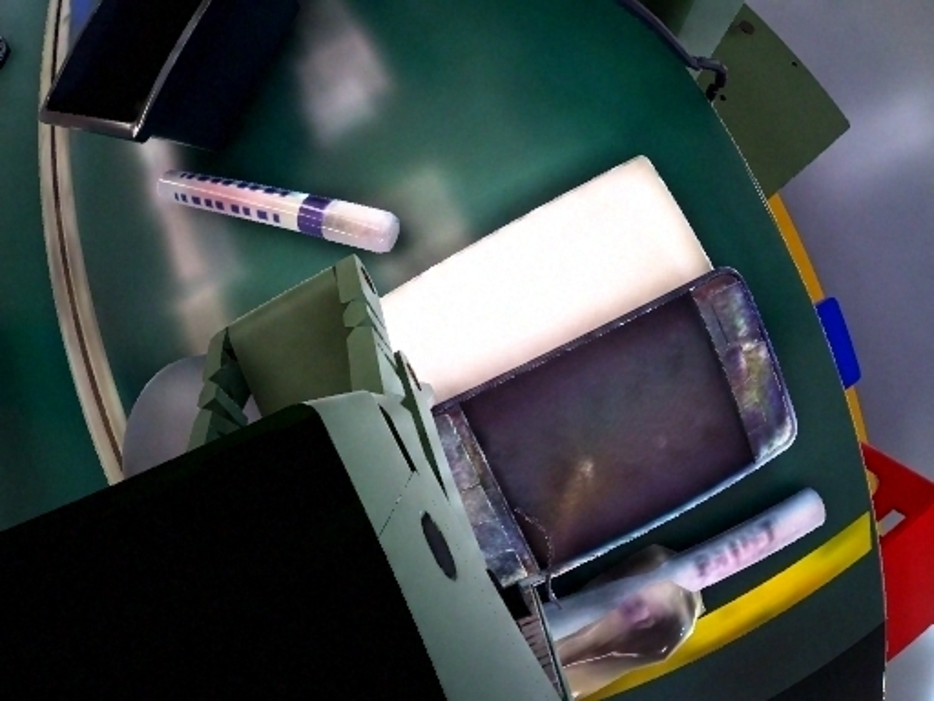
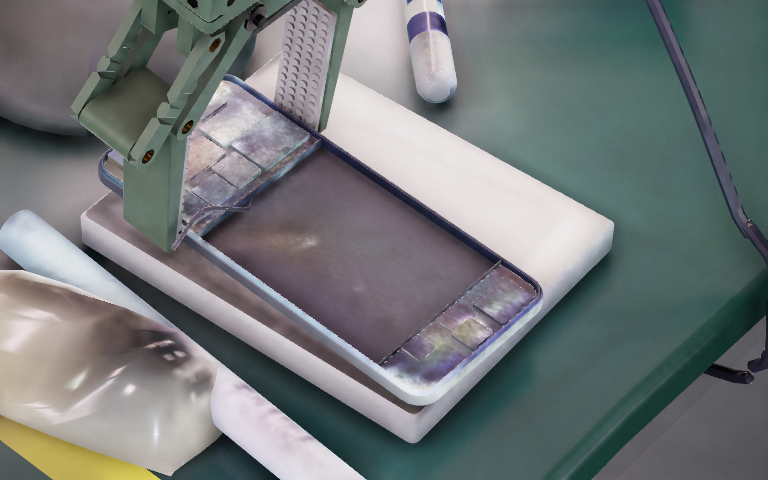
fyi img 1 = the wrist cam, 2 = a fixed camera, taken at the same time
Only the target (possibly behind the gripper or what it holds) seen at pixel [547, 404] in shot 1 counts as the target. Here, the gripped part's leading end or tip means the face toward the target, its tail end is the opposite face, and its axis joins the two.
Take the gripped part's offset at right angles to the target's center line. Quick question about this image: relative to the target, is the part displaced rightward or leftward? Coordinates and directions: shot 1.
It's displaced rightward.
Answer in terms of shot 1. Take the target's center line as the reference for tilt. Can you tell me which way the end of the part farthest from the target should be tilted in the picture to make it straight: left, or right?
Left
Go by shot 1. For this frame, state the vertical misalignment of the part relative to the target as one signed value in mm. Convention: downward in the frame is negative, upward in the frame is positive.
-17.4 mm
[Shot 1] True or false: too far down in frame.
True
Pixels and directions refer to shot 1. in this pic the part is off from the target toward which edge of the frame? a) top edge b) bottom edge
b
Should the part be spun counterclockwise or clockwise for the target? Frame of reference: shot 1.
Counterclockwise
